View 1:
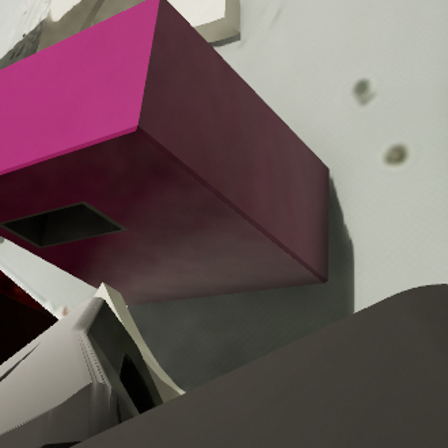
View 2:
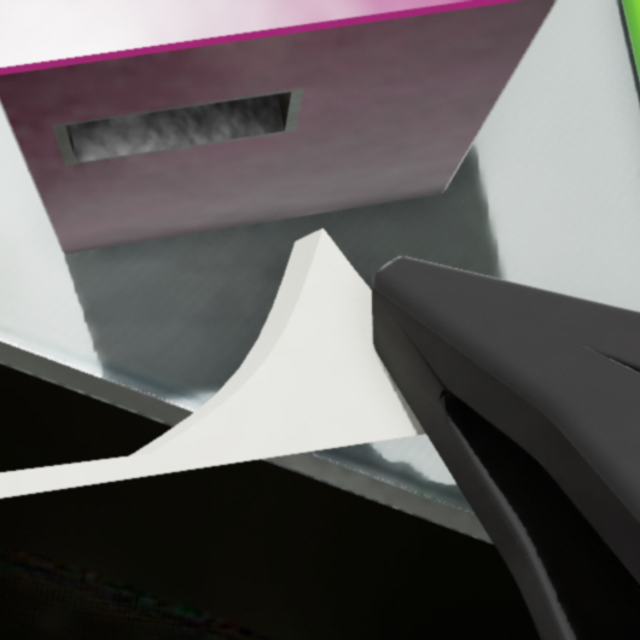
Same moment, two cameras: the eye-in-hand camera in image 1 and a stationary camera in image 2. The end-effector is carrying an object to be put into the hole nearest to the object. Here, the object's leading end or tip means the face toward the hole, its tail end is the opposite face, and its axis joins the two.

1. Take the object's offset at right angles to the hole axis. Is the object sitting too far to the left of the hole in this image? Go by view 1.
No

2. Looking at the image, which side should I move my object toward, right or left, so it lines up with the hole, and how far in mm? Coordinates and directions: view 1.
Left, 13.6 mm

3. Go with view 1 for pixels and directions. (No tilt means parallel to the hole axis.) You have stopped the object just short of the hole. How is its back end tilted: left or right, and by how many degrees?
Right, 3.3°

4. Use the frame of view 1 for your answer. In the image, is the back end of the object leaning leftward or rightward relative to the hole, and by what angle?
Rightward, 3.3°

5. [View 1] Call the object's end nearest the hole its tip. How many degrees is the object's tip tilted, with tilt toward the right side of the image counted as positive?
-3.3°

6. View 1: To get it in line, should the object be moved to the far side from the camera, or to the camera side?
To the far side from the camera, 5.6 mm.

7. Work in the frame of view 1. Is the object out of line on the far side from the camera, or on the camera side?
On the camera side, 5.6 mm.

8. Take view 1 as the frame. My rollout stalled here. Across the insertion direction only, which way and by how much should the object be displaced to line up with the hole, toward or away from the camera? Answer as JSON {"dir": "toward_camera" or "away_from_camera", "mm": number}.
{"dir": "away_from_camera", "mm": 5.6}

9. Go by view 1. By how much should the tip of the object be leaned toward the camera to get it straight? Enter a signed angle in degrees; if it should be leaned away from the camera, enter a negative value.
-6.1°

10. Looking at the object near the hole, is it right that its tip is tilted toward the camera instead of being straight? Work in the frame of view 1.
Yes
